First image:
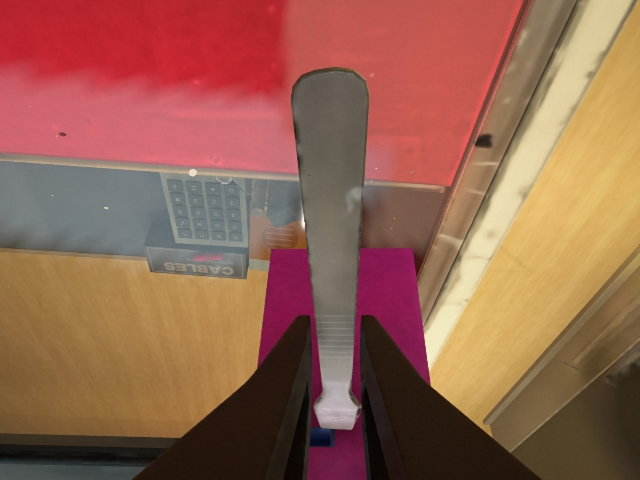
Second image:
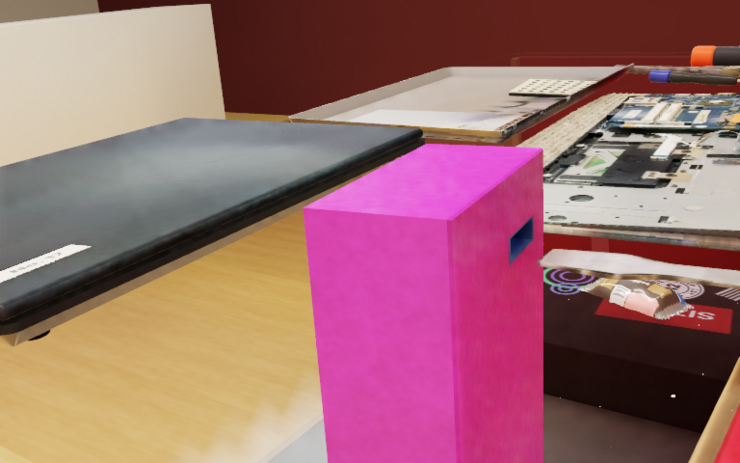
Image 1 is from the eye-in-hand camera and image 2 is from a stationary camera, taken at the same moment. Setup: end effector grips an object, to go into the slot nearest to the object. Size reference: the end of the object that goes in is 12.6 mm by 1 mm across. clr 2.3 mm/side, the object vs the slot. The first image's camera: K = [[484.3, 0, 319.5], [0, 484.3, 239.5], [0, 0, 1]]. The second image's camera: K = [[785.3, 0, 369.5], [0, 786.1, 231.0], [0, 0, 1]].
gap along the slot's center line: 7.8 mm
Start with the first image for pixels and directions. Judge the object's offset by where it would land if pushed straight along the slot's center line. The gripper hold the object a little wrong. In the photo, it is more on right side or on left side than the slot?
Right side
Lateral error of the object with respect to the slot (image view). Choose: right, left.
Right
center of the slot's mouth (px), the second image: [521, 239]
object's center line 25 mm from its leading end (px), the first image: [336, 394]
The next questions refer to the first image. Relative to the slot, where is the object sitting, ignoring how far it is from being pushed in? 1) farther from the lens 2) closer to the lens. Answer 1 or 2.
2
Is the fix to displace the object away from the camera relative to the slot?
Yes
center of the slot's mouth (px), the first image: [304, 436]
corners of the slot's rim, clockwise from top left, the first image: [279, 427], [330, 428], [330, 445], [277, 445]
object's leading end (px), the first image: [337, 428]
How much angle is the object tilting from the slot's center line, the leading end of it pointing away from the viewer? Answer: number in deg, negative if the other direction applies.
-1
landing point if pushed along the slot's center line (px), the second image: [507, 253]
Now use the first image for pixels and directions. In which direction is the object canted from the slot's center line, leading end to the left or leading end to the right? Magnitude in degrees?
0°
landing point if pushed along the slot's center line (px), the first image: [337, 437]
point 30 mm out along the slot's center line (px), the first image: [298, 398]
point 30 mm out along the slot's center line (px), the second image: [655, 251]
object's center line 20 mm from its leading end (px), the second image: [635, 267]
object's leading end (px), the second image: [541, 256]
